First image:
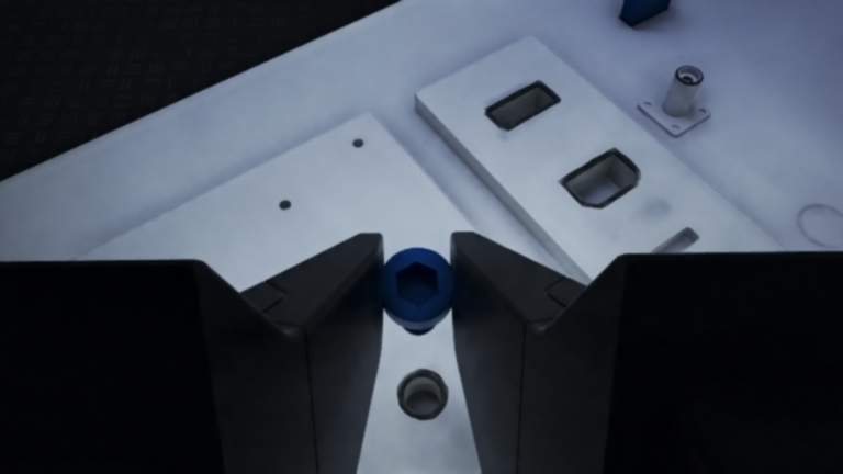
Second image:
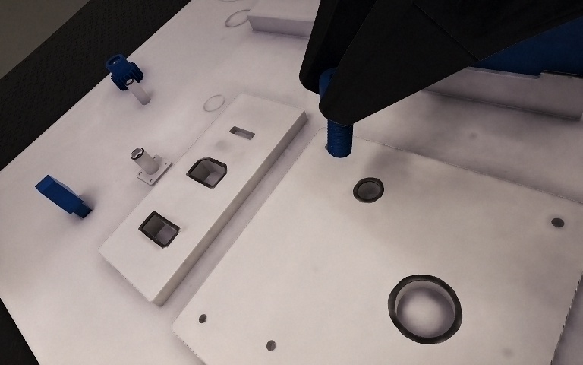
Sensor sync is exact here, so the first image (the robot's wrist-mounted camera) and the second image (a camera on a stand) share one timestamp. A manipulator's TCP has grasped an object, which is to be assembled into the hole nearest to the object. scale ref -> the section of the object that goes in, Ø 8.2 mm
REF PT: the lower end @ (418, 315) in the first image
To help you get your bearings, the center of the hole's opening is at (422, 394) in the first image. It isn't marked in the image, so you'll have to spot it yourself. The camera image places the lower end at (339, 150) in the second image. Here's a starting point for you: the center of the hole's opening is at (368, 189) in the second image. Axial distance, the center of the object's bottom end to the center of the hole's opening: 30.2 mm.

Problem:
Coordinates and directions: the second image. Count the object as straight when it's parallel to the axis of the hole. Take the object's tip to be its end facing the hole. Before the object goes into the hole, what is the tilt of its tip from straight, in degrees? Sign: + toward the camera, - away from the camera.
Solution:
+4.0°
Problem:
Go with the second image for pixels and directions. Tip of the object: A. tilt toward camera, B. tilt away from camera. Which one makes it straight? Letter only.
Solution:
B
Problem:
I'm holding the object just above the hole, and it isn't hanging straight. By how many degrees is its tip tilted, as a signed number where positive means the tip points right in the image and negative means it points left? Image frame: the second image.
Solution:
-14.4°
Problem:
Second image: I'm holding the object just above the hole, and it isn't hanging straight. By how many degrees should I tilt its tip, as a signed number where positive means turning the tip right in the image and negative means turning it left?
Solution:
14.4°
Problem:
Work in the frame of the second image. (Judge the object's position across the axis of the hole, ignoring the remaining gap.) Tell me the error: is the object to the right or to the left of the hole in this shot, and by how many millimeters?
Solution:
To the left, 6.0 millimeters
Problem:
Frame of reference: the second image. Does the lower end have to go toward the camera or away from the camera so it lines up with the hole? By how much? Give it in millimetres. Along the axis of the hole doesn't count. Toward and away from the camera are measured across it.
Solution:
1.8 mm away
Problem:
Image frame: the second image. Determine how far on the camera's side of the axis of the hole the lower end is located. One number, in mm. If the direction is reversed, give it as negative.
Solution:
1.8
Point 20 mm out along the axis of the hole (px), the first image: (421, 362)
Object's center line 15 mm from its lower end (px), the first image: (417, 300)
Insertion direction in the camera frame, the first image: [0.02, 0.54, 0.84]
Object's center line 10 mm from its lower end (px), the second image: (340, 127)
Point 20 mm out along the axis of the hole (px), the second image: (360, 159)
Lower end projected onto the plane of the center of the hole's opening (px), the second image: (355, 197)
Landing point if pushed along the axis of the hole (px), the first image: (420, 369)
